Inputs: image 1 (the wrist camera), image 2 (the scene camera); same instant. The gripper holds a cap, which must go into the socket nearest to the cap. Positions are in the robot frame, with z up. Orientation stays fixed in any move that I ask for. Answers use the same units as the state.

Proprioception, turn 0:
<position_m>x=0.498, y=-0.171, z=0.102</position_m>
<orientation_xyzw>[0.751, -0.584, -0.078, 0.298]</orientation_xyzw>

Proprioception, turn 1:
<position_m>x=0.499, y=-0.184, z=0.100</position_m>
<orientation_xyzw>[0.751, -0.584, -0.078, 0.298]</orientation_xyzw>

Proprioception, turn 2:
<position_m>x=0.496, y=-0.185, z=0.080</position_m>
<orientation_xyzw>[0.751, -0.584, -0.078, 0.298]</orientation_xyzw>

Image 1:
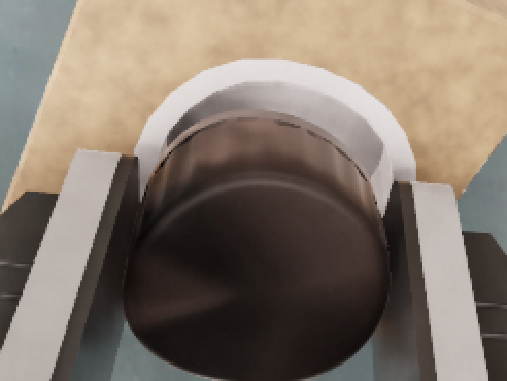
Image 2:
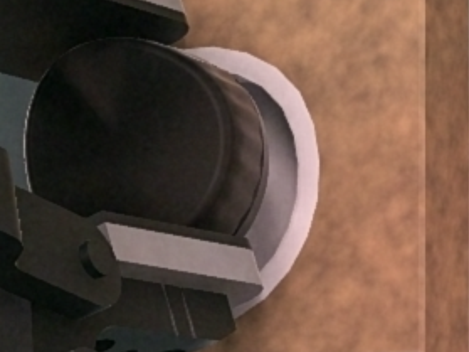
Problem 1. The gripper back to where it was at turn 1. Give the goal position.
x=0.499, y=-0.184, z=0.100
